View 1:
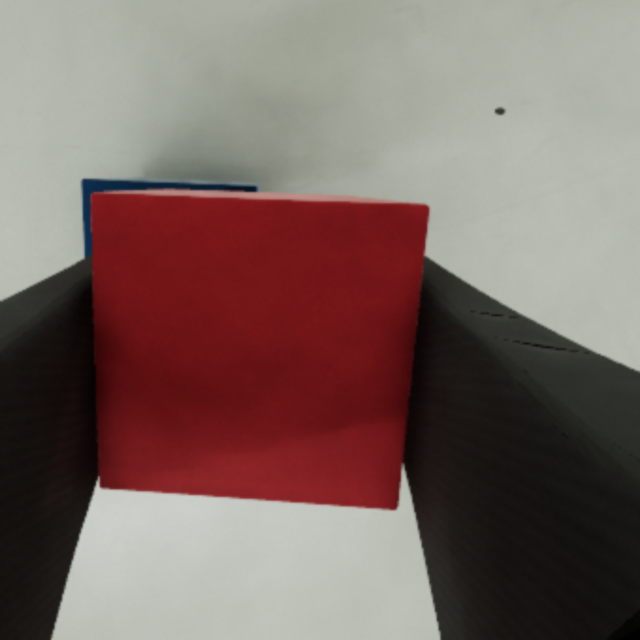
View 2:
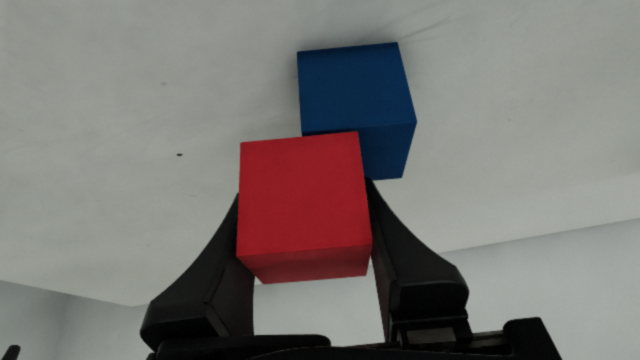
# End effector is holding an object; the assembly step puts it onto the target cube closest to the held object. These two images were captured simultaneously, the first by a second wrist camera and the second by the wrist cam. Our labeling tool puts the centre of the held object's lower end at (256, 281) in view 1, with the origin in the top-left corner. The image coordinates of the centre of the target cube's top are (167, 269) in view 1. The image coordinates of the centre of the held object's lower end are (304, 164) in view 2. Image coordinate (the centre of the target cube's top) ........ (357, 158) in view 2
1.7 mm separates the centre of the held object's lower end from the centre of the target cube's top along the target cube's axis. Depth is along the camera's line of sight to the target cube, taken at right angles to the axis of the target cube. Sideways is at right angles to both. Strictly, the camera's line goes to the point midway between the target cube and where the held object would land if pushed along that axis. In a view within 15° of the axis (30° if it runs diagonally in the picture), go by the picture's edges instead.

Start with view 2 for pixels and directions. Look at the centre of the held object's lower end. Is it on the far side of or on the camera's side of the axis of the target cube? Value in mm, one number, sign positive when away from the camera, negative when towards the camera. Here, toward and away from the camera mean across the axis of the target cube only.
-2.2
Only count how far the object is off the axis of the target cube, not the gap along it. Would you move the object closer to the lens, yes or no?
No
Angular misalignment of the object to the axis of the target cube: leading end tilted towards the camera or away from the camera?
Towards
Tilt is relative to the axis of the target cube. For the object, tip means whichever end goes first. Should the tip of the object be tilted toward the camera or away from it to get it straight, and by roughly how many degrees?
Away from the camera, 2°
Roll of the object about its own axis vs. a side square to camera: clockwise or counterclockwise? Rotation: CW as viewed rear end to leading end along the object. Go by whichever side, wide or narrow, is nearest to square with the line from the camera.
Counterclockwise
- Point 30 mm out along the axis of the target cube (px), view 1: (131, 303)
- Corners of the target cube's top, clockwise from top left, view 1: (79, 177), (258, 184), (251, 355), (86, 345)
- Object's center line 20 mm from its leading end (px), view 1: (254, 301)
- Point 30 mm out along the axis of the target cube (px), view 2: (365, 215)
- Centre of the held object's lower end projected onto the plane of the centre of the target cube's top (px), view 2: (304, 161)
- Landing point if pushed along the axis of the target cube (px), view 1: (256, 279)
